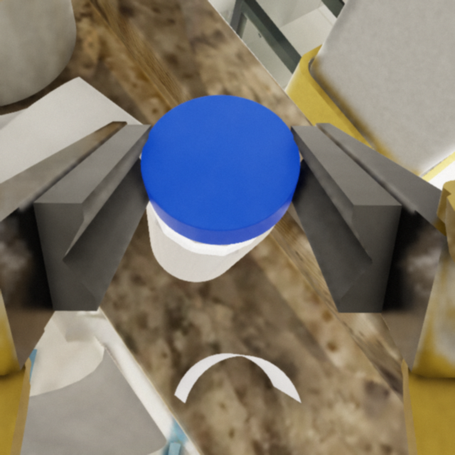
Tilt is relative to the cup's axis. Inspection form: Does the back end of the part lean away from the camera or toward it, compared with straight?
The back end leans 2.2° away from the camera.
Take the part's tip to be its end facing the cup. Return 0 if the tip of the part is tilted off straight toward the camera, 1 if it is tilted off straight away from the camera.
0
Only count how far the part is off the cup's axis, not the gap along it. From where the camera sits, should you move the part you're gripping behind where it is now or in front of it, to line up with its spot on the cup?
In front
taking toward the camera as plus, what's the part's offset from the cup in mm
-2.8 mm
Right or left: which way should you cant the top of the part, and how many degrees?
Right, 11.2 degrees
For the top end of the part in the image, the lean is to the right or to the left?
left
